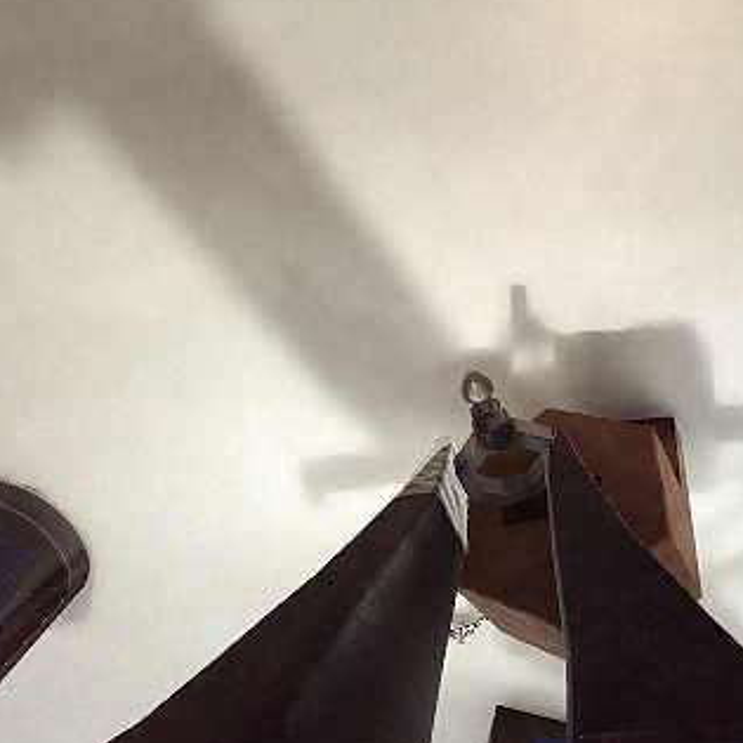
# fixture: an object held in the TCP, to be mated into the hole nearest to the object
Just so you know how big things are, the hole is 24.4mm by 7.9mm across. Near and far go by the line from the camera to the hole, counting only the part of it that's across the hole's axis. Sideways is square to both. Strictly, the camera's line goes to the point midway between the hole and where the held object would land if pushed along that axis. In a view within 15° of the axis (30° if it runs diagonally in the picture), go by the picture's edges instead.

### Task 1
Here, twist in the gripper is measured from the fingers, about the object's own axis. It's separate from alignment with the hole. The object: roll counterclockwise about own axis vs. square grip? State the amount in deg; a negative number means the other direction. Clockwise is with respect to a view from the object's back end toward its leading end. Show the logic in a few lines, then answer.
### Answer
Across its leading end, its midline runs from (495, 501) to (545, 484)
Square in the fingers, that would run from (494, 496) to (546, 489)
So it's rolled about 13° counterclockwise
Answer: +13
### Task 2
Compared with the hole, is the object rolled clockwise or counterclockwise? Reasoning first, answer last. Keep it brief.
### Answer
Across its leading end, its midline runs from (495, 501) to (545, 484)
Matched to the hole, that would run from (494, 496) to (546, 489)
So it's rolled about 14° counterclockwise
Answer: Counterclockwise
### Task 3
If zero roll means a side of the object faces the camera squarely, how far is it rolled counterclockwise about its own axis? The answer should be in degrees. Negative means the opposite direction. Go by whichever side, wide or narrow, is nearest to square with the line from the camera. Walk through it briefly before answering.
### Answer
Across its leading end, its midline runs from (495, 501) to (545, 484)
Square to the camera, that would run from (495, 503) to (544, 482)
So it's rolled about 5° clockwise
Answer: -5
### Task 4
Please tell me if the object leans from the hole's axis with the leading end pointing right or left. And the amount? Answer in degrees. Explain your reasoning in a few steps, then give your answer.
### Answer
Leading end at (520, 492)
30 mm back along its center line: (481, 400)
If it were straight, that would be at (456, 408)
The difference has a component of 24.8 px right
At about 5.31 px/mm, that's 24.8 / 5.31 = 4.7 mm
Its back end leans asin(4.7 / 30) = 9° that way, so its leading end points left
Answer: 9° left
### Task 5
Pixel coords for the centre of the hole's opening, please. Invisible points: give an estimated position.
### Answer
(550, 501)
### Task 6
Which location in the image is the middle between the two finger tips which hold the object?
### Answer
(505, 450)
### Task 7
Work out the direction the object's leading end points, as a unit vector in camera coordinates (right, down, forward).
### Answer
[0.26, 0.67, 0.70]
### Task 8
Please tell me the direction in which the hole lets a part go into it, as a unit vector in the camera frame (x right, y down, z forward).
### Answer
[0.41, 0.62, 0.67]
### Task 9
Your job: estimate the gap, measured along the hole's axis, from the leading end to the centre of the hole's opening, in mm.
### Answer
7.3
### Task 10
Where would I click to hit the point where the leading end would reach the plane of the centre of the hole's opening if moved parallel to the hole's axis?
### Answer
(533, 510)
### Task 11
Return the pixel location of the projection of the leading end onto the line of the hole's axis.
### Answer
(538, 484)
